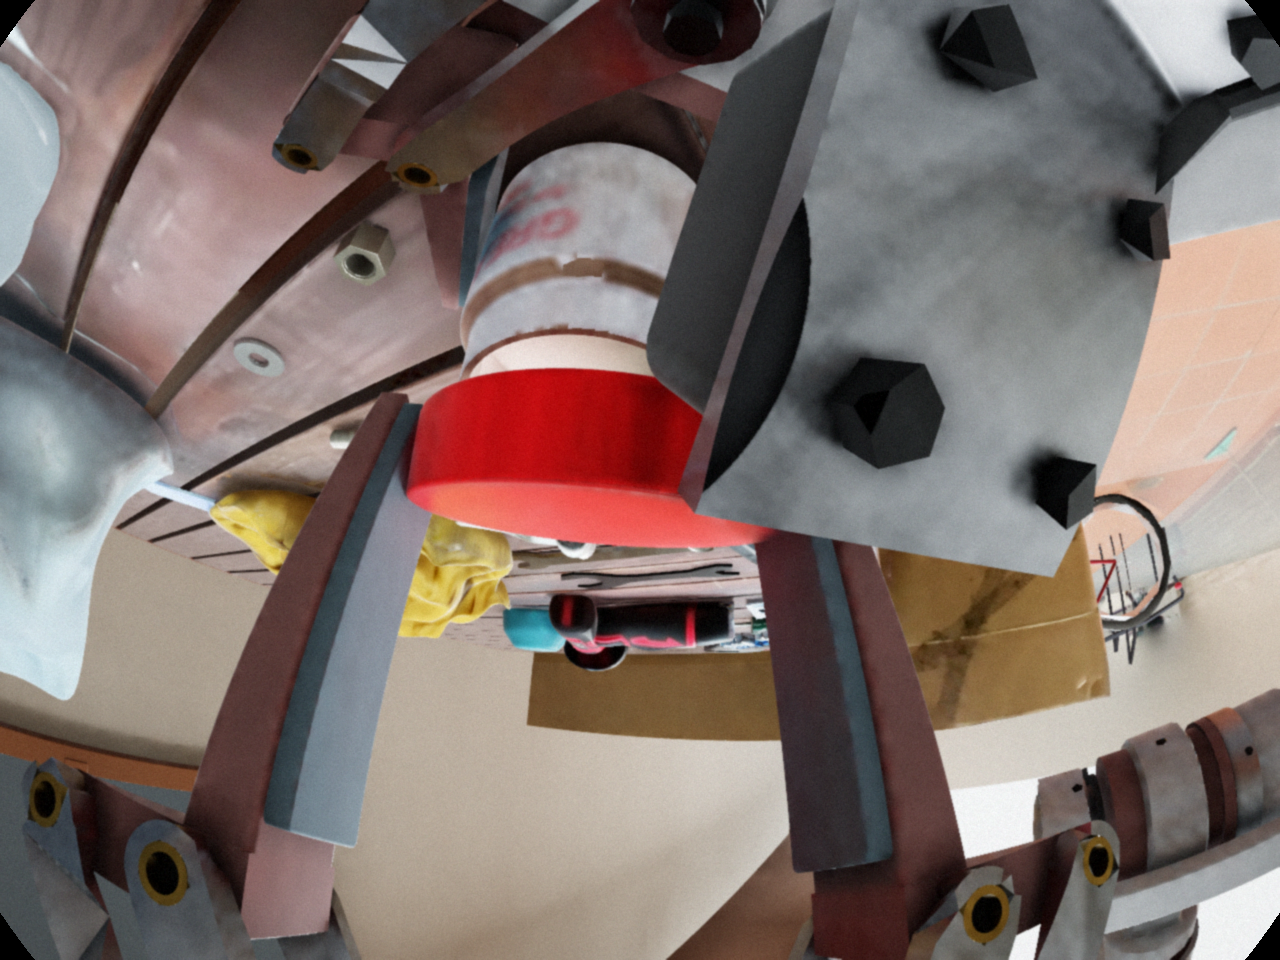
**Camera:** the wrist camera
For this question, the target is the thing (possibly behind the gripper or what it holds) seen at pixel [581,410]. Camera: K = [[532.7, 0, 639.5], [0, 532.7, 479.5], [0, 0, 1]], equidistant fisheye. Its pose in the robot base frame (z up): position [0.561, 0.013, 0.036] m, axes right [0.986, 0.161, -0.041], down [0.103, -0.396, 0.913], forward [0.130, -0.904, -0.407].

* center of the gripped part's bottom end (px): (603, 444)
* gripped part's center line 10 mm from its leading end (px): (597, 508)
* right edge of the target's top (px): (705, 423)
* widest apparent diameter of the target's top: 251 px
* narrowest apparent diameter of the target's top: 133 px
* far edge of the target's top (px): (578, 464)
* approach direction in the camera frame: [0.04, -0.91, 0.41]
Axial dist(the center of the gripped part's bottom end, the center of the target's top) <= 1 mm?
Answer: no
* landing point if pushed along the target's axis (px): (611, 352)
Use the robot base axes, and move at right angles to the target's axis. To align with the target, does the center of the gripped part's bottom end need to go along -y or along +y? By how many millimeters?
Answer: -y, 20.4 mm
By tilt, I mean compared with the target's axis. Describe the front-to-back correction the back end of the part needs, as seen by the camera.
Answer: Leaning toward the camera
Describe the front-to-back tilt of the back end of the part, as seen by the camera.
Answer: Leaning away from the camera
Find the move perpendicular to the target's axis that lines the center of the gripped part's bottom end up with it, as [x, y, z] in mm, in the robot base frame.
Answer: [-3.6, -20.4, 0.0]
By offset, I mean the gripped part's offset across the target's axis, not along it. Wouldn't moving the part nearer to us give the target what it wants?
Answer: No
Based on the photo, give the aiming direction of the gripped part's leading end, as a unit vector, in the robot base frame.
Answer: [0.00, 0.19, -0.98]
